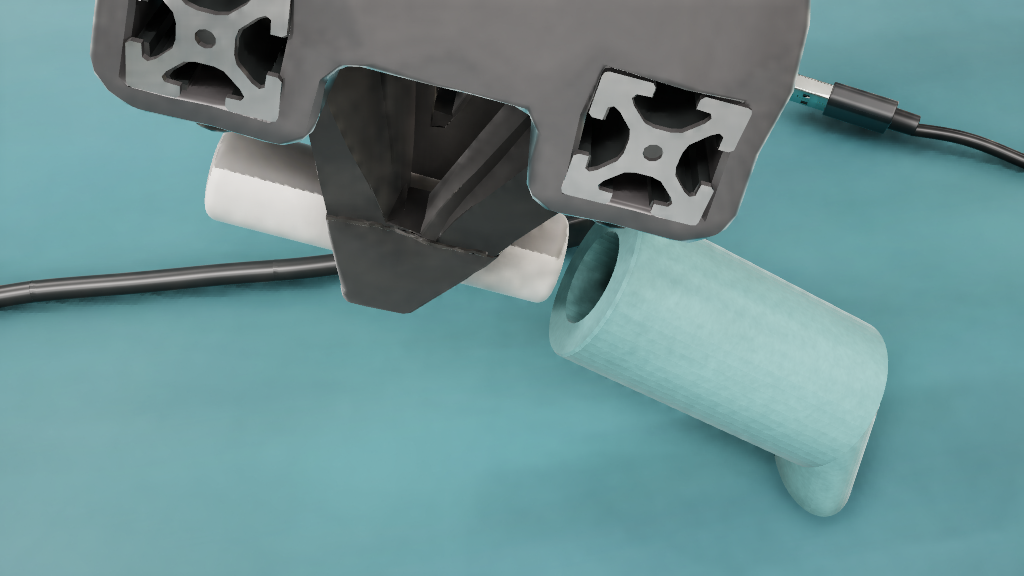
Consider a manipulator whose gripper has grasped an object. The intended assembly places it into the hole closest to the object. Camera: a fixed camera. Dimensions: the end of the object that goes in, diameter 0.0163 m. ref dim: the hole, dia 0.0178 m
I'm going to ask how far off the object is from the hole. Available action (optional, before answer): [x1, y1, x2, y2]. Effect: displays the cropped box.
[190, 0, 690, 500]
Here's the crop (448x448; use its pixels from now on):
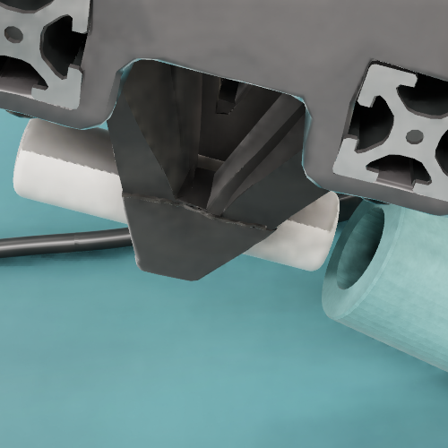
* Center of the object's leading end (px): [328, 233]
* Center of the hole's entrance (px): [359, 248]
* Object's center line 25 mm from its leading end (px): [203, 199]
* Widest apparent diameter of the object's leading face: 82 px
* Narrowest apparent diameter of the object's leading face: 14 px
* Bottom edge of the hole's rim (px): [339, 289]
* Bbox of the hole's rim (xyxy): [336, 206, 384, 289]
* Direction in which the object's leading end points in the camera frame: [0.96, 0.25, 0.14]
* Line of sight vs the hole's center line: 70 degrees
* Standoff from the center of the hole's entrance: 7 mm
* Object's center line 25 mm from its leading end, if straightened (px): [213, 176]
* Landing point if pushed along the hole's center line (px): [359, 247]
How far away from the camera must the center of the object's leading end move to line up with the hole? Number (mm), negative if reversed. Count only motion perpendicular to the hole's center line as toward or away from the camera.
0
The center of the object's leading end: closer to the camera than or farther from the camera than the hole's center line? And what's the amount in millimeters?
0 mm
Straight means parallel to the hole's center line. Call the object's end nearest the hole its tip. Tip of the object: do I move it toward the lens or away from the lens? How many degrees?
Away from the lens, 7°
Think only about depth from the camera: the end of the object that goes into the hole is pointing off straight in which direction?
Toward the camera
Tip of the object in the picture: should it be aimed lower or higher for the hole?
lower
